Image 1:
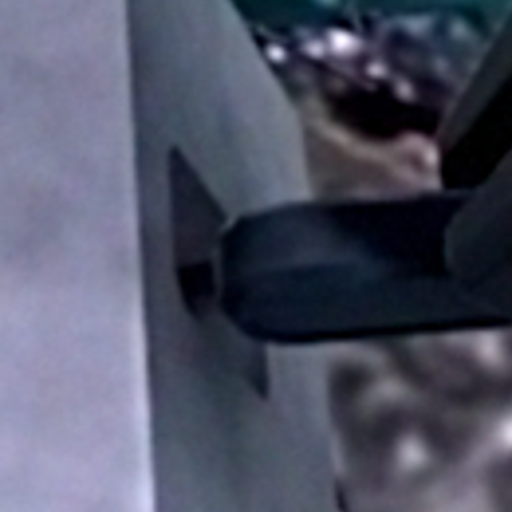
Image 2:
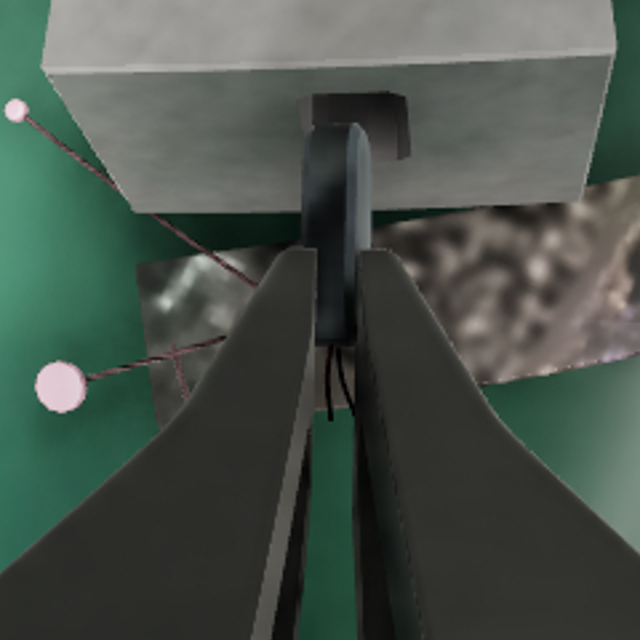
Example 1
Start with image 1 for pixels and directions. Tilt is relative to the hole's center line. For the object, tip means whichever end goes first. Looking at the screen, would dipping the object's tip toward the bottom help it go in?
Yes
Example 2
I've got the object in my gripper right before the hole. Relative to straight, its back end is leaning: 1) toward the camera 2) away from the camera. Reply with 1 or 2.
2
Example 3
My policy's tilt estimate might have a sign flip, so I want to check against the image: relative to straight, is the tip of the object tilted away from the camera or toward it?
The tip is tilted toward the camera.
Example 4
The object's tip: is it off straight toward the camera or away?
Toward, by 9°.
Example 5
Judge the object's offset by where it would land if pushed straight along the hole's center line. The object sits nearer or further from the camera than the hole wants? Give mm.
Nearer, 3 mm.
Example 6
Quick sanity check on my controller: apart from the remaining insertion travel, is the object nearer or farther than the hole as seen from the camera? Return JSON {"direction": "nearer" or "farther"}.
{"direction": "nearer"}
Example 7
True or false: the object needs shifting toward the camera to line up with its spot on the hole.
False
